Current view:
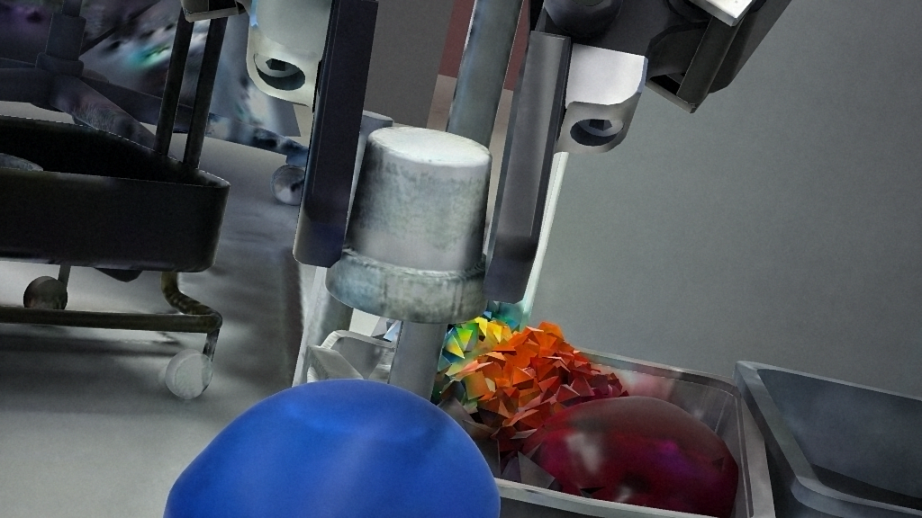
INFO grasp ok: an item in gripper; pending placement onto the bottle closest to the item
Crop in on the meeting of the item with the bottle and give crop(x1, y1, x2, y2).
crop(170, 50, 630, 510)
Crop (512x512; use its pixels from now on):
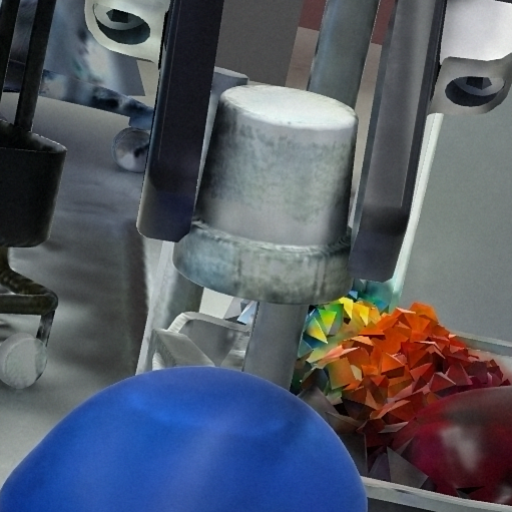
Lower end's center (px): (261, 274)
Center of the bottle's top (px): (231, 374)
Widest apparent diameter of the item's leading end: 181 px
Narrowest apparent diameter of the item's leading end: 56 px
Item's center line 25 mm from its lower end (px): (290, 103)
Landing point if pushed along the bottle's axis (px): (237, 383)

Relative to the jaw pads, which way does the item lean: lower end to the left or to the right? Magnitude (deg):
Right, 1°

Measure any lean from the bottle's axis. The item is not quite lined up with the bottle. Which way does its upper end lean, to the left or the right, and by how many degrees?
To the left, 3°

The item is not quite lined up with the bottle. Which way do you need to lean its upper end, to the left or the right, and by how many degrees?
To the right, 3°

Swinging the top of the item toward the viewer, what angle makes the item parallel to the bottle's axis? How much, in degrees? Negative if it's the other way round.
-8

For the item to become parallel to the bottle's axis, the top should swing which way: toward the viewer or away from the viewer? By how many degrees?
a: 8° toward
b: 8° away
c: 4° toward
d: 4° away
b

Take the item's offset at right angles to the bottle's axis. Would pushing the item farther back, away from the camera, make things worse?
No

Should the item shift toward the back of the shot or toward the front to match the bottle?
Toward the back
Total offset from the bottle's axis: 4.9 mm
